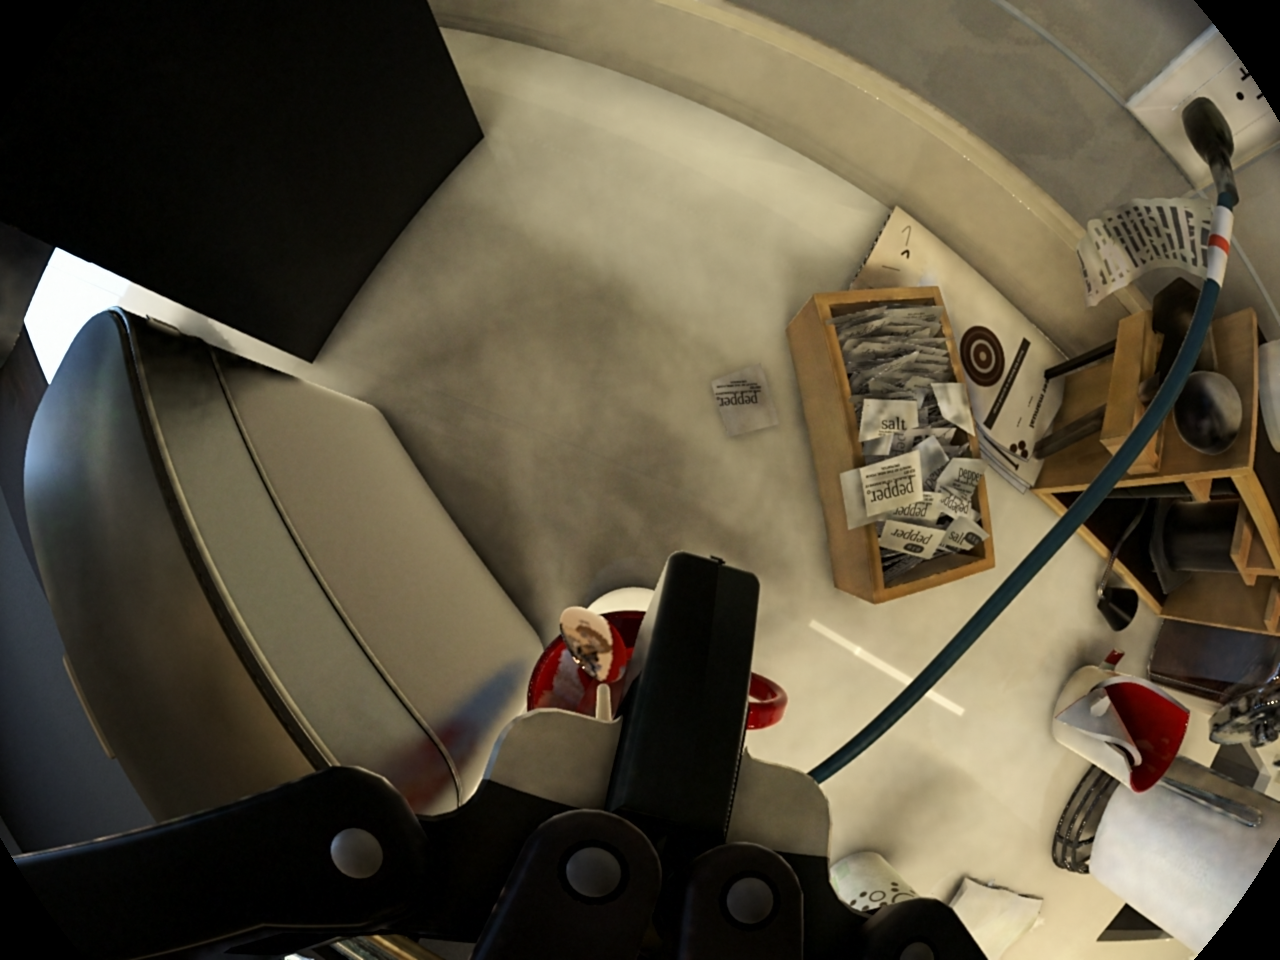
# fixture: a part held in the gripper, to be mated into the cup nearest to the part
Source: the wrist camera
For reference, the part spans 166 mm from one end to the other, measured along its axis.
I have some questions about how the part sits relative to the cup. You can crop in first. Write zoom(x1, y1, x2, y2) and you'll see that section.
zoom(300, 500, 760, 960)
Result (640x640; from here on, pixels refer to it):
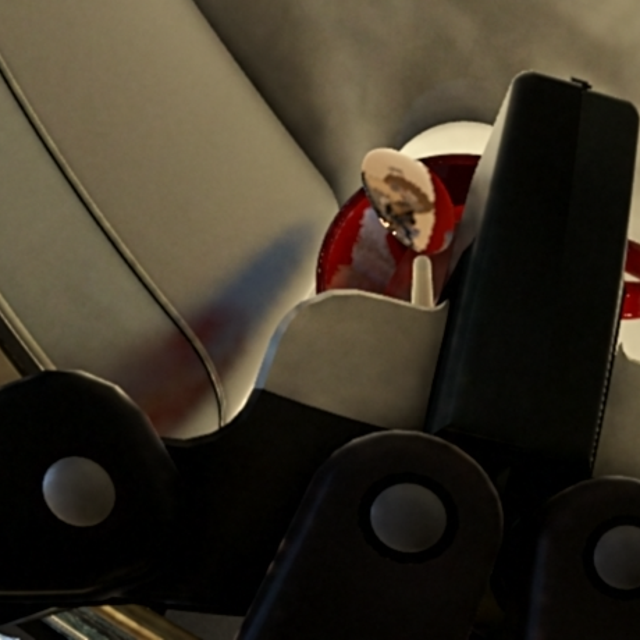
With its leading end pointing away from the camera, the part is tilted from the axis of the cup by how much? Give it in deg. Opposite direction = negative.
9
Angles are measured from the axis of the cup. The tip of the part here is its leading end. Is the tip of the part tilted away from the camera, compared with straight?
Yes
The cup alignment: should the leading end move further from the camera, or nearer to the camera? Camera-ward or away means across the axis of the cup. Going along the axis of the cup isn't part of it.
further
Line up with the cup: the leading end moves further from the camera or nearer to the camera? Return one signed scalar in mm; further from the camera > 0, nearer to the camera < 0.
11.8
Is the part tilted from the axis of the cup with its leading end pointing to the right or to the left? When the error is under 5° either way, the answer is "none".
none
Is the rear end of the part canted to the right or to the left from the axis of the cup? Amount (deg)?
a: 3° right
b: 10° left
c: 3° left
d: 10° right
a
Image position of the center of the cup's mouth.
(461, 295)
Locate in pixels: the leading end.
(422, 262)
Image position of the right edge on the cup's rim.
(597, 307)
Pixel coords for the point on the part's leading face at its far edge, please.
(421, 270)
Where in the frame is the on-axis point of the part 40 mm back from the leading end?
(422, 297)
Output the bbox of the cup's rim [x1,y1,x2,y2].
[324, 163, 597, 407]
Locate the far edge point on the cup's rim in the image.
(444, 407)
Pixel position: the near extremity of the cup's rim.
(479, 164)
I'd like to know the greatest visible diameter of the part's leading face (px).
16 px
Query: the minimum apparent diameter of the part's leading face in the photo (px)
15 px
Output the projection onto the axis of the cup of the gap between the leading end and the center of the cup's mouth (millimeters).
7.0 mm
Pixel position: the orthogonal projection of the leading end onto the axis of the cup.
(460, 304)
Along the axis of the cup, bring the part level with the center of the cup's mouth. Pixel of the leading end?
(423, 254)
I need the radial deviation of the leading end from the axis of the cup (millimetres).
17.3 mm
